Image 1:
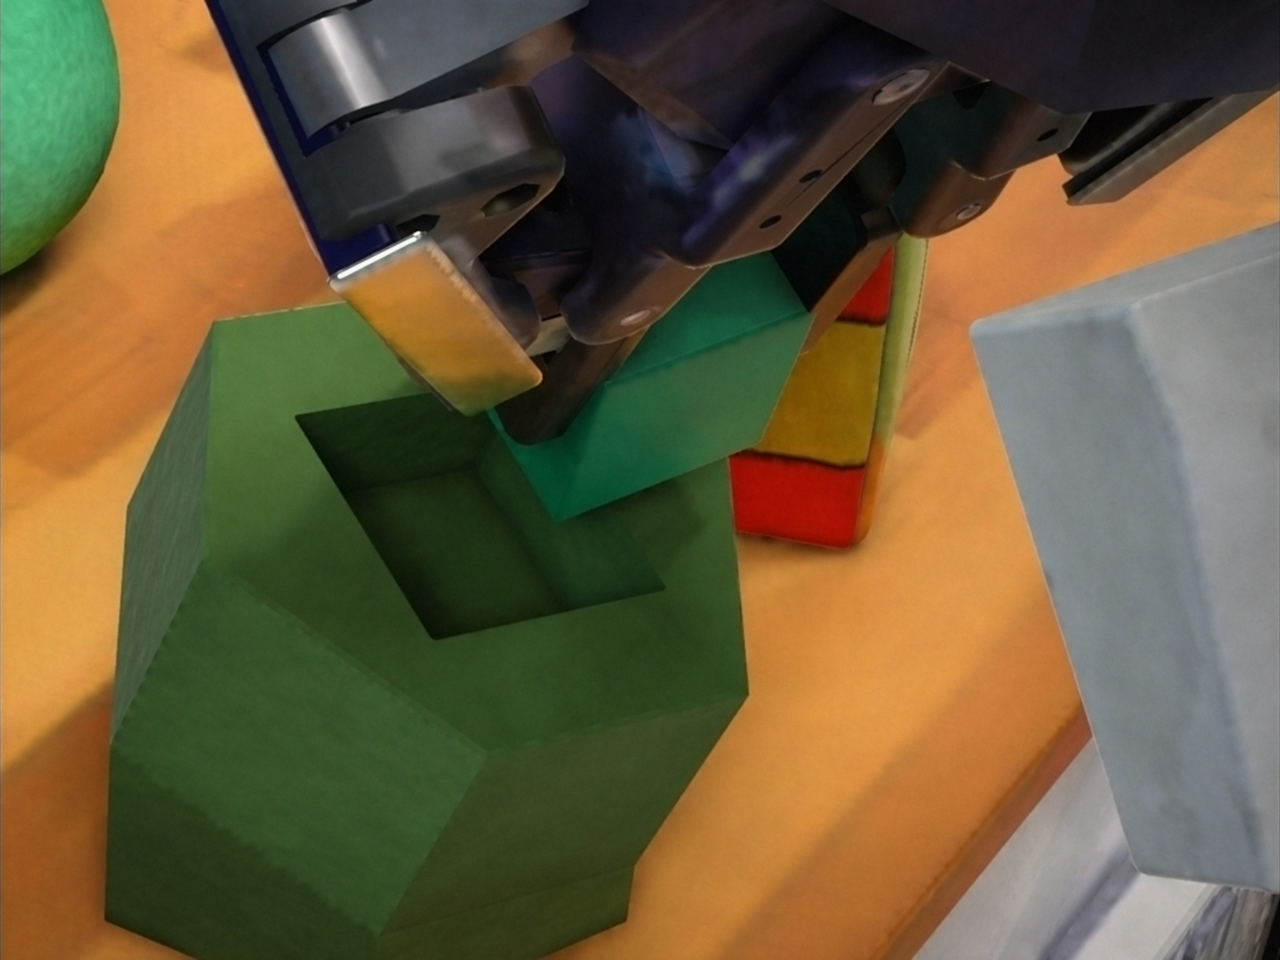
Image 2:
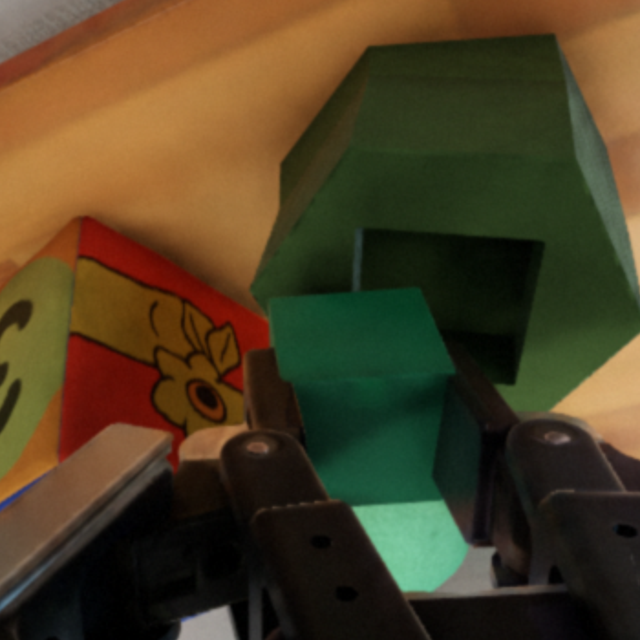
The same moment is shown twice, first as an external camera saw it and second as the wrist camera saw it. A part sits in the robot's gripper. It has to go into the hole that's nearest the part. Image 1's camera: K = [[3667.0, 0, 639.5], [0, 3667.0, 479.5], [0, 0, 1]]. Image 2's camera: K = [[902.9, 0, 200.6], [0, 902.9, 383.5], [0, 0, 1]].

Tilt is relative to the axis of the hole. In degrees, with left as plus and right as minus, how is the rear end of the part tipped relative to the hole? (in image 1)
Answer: +6°

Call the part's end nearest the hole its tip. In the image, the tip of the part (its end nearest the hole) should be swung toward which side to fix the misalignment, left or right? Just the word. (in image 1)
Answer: left

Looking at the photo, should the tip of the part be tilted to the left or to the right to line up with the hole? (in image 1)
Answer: To the left.

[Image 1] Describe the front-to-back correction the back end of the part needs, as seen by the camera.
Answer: Leaning away from the camera

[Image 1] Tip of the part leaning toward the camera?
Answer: No

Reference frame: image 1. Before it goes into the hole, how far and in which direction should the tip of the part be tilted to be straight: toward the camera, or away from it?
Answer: 15° toward the camera

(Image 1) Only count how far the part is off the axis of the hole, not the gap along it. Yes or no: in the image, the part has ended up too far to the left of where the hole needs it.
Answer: No

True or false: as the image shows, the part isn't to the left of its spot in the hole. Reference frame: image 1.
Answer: True

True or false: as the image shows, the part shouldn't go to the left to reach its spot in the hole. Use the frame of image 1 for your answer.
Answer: False

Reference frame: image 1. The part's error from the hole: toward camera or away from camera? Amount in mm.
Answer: Away from camera, 18.2 mm.

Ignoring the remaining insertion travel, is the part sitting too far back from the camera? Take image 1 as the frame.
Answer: Yes.

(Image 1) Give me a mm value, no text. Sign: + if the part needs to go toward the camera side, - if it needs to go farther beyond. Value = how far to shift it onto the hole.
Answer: 18.2
